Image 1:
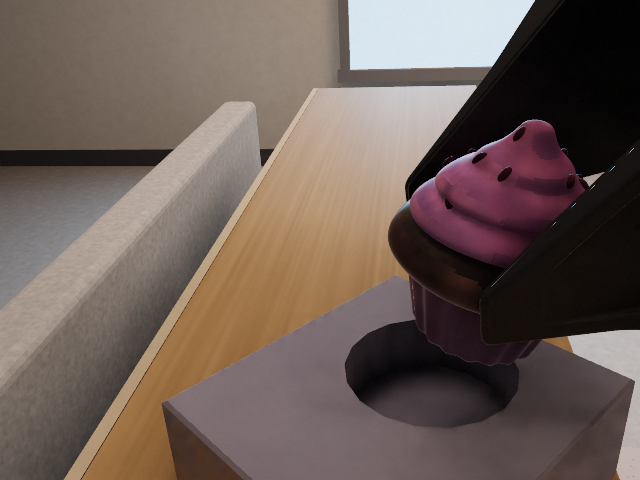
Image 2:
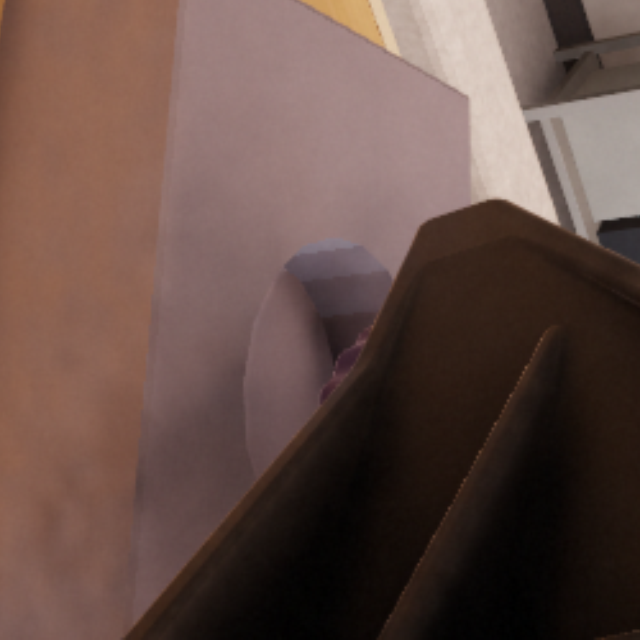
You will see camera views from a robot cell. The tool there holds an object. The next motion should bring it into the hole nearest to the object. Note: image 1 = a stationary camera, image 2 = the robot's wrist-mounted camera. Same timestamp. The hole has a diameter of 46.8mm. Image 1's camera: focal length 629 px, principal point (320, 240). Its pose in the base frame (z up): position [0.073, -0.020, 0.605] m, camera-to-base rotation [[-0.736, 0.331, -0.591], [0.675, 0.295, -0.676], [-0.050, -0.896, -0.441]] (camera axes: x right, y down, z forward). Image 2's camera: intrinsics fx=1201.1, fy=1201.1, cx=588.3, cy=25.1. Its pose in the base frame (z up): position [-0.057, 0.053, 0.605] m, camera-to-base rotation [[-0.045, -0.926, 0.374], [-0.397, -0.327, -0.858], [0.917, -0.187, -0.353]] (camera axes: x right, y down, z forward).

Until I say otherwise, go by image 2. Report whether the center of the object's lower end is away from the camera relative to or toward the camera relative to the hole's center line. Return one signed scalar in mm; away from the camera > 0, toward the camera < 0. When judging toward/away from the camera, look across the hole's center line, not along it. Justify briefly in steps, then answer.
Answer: Image 2: leading end at (388, 437), hole at (343, 393)
Image 1: leading end at (472, 327), hole at (430, 367)
Let g be the gap along the axis, d the offset away from image 2's camera, and s the offset downward in image 2
s ≈ 6.6 mm
In image 2 it looks 6.0 mm out along the axis: 0.83 g + 0.56 d - 0.01 s = 6.0
In image 1 it looks 10.6 mm across the axis (right is positive): -0.85 d + 0.53 s = 10.6
Solving: g = 12.9 mm, d = -8.4 mm
Answer: -8.4

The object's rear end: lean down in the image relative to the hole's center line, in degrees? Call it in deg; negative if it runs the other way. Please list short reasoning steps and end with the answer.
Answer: Leading end at (388, 437)
10 mm back along its center line: (445, 438)
If it were straight, that would be at (452, 432)
The difference has a component of 4.9 px down in the image
At about 7.79 px/mm, that's 4.9 / 7.79 = 0.6 mm
Its rear end leans asin(0.6 / 10) = 3° that way, so its leading end points up in the image
Answer: 3

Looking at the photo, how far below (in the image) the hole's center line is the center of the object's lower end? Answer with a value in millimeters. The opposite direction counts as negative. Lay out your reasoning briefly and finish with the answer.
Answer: Leading end at (388, 437), hole at (343, 393)
Gap along the axis ≈ 13.0 mm
Pushed straight in, it lands at (310, 443)
Its miss has a component of 47.0 px down in the image
Scale that way ≈ 7.15 px/mm
Offset = 47.0 / 7.15 = 6.6 mm
Answer: 6.6

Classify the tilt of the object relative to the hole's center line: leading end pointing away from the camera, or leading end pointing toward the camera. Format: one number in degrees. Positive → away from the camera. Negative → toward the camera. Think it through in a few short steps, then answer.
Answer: If it were straight, the object would be seen about 58° from end-on
It's seen about 48° from end-on
Its rear end leans 58 - 48 = 10° toward the camera, so its leading end points away from the camera
Answer: 10
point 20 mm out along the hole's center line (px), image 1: (432, 304)
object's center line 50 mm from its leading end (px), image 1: (526, 149)
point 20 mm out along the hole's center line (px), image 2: (460, 382)
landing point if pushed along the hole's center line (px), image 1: (469, 367)
